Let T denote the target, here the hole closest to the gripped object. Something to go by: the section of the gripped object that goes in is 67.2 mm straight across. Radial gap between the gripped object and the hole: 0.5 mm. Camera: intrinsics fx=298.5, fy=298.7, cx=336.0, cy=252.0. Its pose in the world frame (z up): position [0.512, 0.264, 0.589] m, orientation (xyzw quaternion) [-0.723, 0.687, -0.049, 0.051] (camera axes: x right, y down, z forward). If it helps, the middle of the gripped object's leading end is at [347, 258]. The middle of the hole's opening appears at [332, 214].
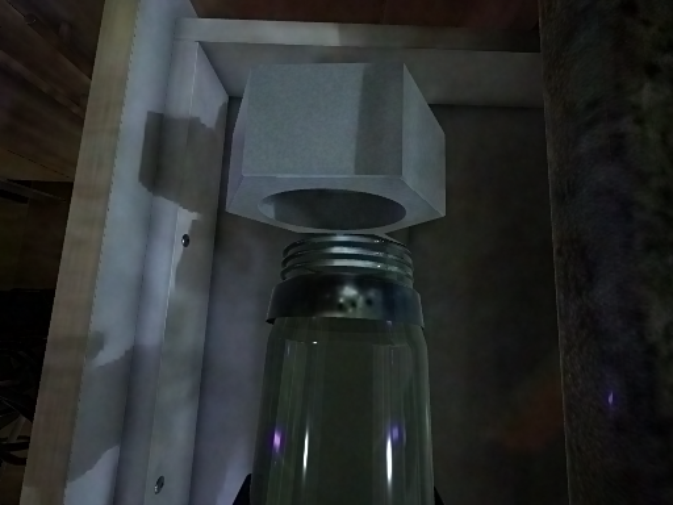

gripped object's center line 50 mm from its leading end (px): [342, 368]
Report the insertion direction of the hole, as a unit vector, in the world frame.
[1.00, 0.01, 0.00]
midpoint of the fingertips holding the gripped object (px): [339, 498]
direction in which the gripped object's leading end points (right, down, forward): [0.05, -0.95, 0.32]
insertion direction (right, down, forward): [0.04, -0.99, 0.14]
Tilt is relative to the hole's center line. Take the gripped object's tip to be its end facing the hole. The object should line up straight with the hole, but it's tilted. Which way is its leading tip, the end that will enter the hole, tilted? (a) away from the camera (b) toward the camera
a
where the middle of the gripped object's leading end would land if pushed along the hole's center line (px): [348, 218]
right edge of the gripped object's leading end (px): [411, 261]
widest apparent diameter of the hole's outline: 148 px
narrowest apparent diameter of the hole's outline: 41 px
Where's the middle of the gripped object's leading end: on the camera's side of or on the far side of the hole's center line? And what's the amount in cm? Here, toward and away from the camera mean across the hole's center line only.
Unclear from this view: somewhere between 0.10 cm to the far side and 1.10 cm to the far side. I'd look again from closer, or from another side.
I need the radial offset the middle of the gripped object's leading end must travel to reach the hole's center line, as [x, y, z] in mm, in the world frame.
[-0.1, 7.9, 6.1]
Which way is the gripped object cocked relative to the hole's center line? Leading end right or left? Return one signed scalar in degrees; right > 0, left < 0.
0
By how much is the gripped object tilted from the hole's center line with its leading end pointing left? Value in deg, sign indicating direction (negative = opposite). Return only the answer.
0
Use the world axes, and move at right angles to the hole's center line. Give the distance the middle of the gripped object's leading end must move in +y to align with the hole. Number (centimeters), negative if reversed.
0.79
